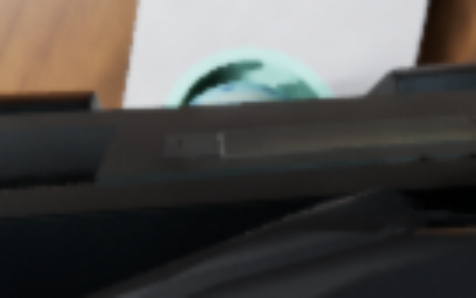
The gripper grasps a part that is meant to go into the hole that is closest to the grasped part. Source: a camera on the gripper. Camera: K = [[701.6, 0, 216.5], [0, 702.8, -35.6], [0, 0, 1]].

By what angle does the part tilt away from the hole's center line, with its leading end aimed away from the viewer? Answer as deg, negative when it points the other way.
+1
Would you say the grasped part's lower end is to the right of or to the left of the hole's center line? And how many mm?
Left, 1 mm
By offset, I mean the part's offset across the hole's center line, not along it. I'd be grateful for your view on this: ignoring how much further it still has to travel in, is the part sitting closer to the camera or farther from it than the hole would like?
farther
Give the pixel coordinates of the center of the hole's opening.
(251, 139)
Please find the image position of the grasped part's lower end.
(244, 154)
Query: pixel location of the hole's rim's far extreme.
(235, 214)
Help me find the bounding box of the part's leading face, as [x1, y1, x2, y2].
[169, 80, 319, 226]
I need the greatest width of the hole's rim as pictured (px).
162 px
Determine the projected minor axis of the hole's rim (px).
154 px
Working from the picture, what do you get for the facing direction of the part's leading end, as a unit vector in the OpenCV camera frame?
[0.01, -0.10, 1.00]
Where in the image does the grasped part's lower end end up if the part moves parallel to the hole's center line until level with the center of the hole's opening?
(245, 147)
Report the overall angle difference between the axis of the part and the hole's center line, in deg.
6°
